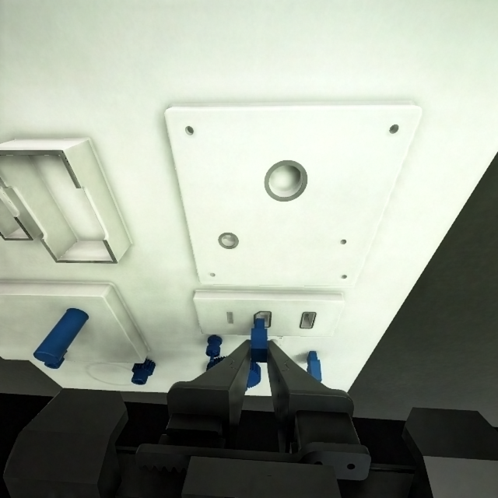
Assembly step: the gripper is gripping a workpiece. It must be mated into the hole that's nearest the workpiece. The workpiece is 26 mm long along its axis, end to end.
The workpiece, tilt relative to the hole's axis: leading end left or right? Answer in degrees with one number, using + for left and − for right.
-1

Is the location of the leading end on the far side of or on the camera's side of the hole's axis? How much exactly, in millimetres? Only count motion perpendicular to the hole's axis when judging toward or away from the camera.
far side, 1 mm

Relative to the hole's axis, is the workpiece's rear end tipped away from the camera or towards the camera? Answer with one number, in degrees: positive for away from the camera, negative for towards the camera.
1

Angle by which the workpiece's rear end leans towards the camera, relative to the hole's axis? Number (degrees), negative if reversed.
-1
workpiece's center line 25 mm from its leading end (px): (259, 354)
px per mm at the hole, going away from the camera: 0.7
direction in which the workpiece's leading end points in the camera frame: [0.05, -0.63, 0.77]
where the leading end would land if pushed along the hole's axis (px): (259, 320)
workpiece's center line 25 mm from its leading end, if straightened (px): (259, 354)
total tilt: 2 degrees
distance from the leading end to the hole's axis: 3 mm
